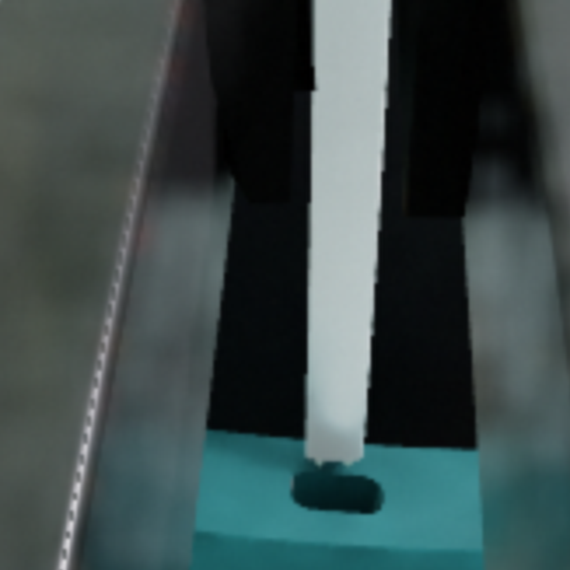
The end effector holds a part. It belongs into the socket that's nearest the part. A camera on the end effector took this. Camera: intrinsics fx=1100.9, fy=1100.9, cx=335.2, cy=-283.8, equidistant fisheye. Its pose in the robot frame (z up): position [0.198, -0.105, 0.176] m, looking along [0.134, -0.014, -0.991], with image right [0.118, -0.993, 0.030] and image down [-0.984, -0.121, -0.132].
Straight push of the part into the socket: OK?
No. Swing the part's tail end 7° to the right, pivoting on its leading end. Move the part 3.8 mm toward the viewer. Then push it straight in.
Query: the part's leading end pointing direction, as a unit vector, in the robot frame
[-0.93, -0.12, -0.35]
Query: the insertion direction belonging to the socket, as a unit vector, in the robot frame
[-0.93, 0.00, -0.37]
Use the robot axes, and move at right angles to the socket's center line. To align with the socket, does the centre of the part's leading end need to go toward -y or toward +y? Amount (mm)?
-y, 0.6 mm
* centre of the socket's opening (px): (337, 492)
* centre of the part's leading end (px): (333, 464)
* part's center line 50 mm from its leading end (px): (334, 138)
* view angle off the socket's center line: 36°
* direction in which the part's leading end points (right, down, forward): [0.00, 0.97, 0.23]
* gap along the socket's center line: 0.7 mm
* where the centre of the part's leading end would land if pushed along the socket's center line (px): (333, 467)
